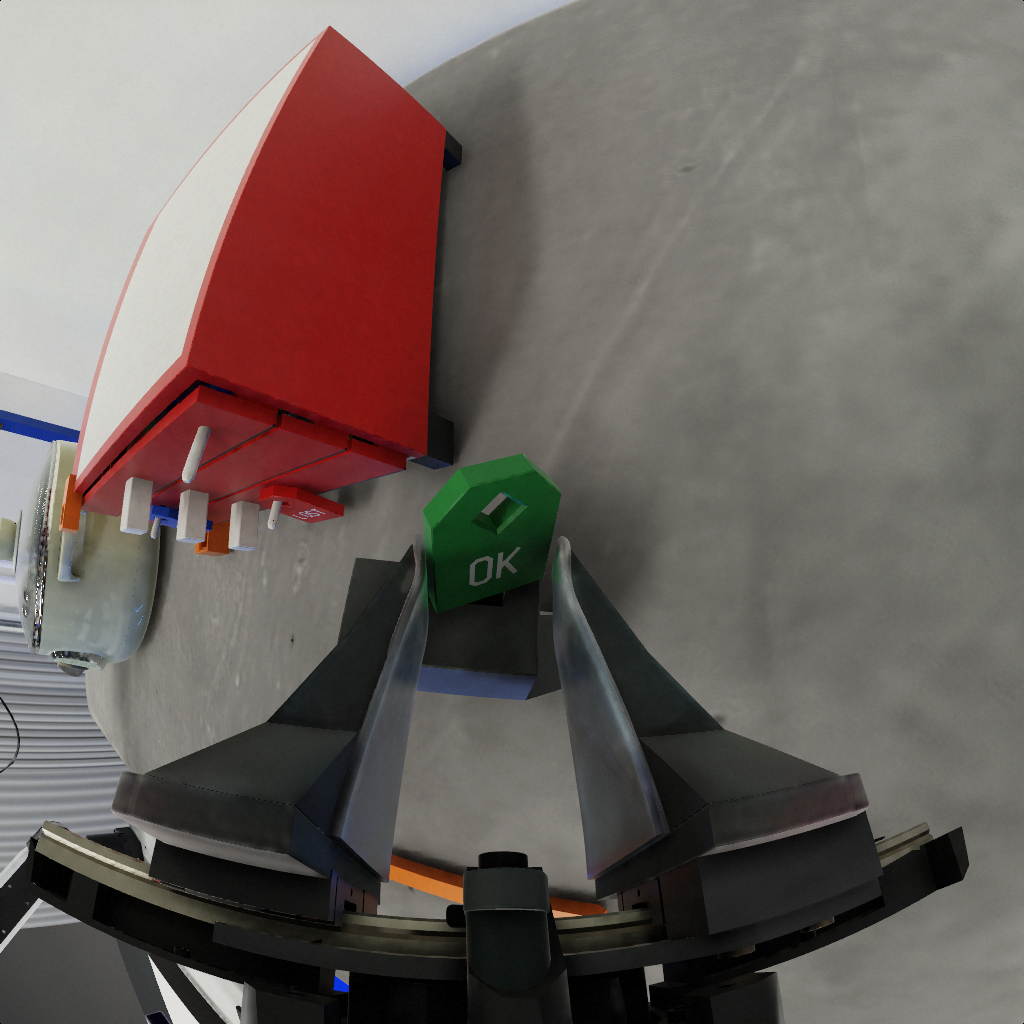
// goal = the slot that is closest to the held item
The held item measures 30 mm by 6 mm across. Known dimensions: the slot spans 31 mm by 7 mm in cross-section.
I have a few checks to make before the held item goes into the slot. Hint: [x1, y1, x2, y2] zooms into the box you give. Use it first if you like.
[340, 410, 630, 700]
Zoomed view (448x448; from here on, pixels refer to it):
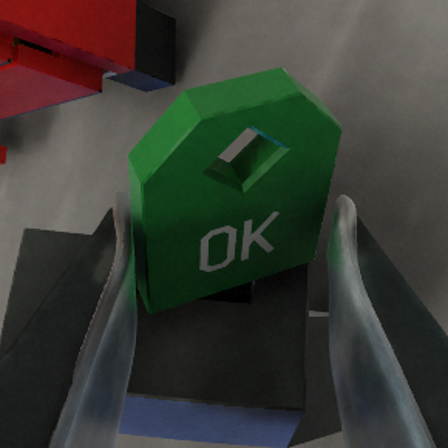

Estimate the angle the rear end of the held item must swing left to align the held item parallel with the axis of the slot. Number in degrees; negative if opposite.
1

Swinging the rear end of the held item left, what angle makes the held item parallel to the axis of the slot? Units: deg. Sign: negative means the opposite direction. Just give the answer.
1

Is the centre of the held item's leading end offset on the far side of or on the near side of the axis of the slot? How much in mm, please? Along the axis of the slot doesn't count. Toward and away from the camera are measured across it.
Near side, 1.8 mm

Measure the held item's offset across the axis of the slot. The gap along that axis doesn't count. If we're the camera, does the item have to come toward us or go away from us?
away from us

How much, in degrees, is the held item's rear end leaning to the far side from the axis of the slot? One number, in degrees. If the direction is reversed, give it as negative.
11

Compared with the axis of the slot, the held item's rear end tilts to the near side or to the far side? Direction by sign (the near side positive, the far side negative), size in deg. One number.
-11

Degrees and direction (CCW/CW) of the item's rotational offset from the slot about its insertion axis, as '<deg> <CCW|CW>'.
28 CCW

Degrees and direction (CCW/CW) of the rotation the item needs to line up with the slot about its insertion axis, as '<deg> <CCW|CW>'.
28 CW

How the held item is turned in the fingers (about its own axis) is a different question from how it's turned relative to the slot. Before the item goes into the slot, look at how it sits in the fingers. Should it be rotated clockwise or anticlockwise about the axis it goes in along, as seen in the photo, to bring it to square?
It should be rotated clockwise.

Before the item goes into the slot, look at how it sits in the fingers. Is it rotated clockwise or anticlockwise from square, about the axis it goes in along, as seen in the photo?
It's rotated anticlockwise from square.

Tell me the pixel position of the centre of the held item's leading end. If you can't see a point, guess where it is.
(227, 274)

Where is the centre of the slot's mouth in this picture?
(164, 277)

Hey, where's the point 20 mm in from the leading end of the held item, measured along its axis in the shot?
(233, 194)

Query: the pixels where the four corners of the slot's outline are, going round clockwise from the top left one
(80, 250), (255, 267), (252, 304), (74, 286)

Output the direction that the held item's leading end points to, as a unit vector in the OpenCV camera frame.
[-0.08, 0.70, 0.71]

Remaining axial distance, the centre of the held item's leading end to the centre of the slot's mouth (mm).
5.3 mm

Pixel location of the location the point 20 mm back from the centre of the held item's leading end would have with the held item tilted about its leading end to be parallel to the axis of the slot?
(232, 216)

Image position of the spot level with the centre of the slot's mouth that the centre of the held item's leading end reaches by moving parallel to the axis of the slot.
(226, 286)
